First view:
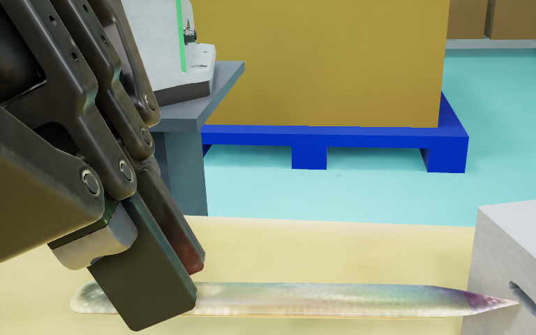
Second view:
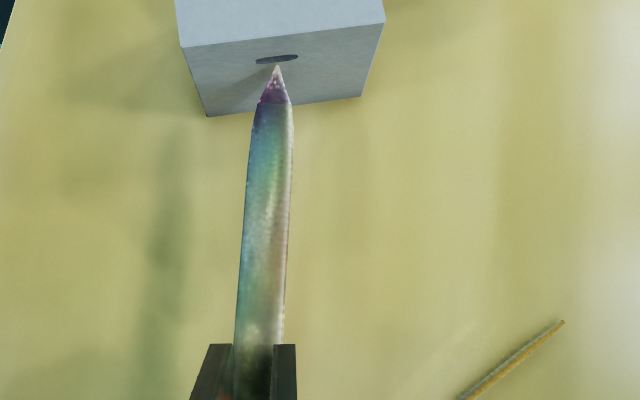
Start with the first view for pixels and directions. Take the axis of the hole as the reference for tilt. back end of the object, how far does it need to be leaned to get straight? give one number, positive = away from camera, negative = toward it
-10°
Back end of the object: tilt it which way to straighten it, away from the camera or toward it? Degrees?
Toward the camera, 10°
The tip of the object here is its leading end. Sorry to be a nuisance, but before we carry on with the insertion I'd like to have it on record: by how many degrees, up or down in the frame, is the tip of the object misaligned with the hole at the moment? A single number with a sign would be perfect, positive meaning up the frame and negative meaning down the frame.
-9°
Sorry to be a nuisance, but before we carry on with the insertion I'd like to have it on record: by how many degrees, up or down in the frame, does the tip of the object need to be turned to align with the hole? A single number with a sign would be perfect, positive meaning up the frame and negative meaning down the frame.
+9°
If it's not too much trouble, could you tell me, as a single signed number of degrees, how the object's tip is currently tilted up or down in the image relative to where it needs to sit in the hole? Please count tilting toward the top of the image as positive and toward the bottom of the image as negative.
-9°
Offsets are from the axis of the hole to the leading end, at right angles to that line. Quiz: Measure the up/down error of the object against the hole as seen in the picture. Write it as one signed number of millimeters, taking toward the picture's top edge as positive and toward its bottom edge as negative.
-0.8 mm
